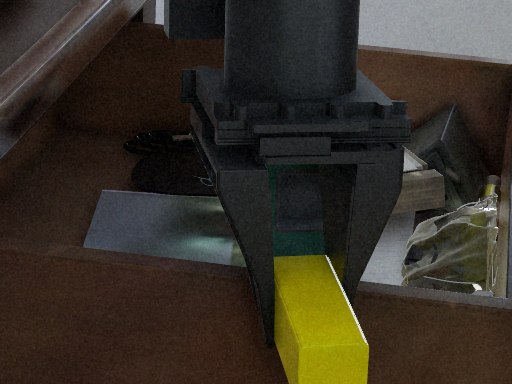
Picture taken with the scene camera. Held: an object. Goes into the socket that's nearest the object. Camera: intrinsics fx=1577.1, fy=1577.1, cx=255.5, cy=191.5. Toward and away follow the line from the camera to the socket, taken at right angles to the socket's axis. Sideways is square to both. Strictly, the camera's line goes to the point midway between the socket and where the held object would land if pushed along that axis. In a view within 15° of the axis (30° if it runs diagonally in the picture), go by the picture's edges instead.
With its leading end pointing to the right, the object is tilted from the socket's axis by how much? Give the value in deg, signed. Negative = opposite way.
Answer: -1
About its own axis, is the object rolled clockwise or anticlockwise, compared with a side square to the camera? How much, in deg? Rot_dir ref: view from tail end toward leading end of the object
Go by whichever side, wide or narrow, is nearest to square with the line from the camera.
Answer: Clockwise, 21°
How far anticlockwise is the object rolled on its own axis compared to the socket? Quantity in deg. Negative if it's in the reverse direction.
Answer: 1
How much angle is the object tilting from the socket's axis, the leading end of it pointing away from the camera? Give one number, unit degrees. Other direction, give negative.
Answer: 0
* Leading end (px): (296, 284)
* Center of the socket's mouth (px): (307, 201)
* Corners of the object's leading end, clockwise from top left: (265, 256), (328, 253), (326, 311), (263, 314)
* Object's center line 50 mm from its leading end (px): (317, 337)
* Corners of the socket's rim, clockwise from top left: (279, 173), (339, 172), (336, 229), (276, 230)
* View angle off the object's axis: 27°
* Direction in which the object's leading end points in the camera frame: [-0.15, -0.37, 0.92]
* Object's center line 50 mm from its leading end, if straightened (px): (316, 338)
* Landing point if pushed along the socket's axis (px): (270, 216)
